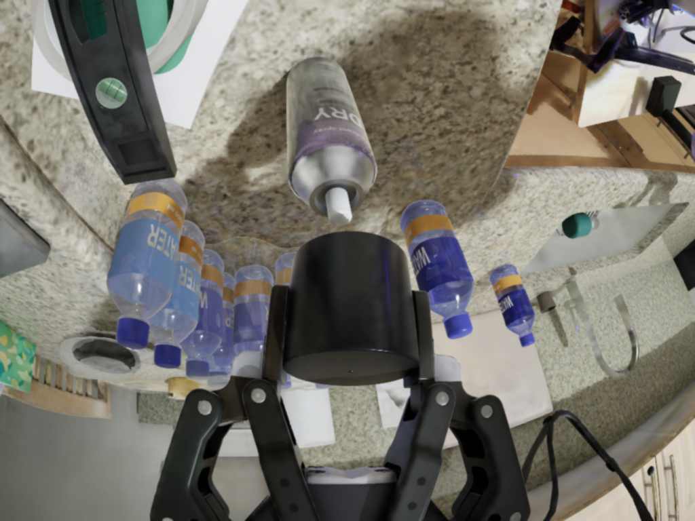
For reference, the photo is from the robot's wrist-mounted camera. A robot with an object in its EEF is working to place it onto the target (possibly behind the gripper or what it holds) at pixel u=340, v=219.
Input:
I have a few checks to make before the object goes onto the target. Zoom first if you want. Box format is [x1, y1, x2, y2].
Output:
[240, 130, 450, 340]
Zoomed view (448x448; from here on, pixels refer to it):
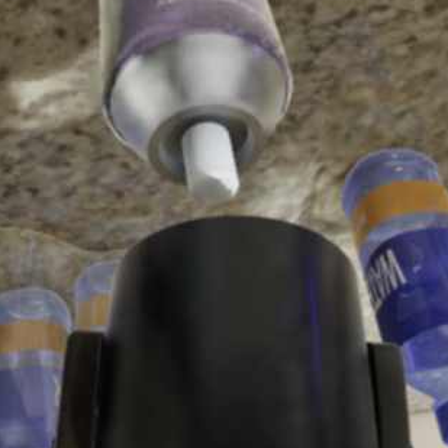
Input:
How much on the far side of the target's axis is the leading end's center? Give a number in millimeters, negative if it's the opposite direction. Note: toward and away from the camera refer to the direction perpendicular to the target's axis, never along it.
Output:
-2.5
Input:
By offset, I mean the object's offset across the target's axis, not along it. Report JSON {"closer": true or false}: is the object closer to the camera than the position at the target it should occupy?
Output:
{"closer": true}
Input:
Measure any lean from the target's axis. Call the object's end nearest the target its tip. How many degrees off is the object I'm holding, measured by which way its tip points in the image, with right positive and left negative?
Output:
8°
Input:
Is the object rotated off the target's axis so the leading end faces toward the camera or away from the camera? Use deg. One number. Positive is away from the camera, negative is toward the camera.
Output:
5
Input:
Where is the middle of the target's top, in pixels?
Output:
(214, 191)
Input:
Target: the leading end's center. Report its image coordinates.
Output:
(235, 295)
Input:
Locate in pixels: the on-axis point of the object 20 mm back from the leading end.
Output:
(235, 381)
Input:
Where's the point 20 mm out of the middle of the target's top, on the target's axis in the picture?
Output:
(227, 261)
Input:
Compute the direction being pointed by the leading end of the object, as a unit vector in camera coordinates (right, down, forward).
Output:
[0.00, -0.81, 0.58]
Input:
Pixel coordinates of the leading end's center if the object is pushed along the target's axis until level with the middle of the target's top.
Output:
(215, 184)
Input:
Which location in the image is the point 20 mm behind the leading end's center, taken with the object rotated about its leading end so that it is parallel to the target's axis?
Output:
(250, 383)
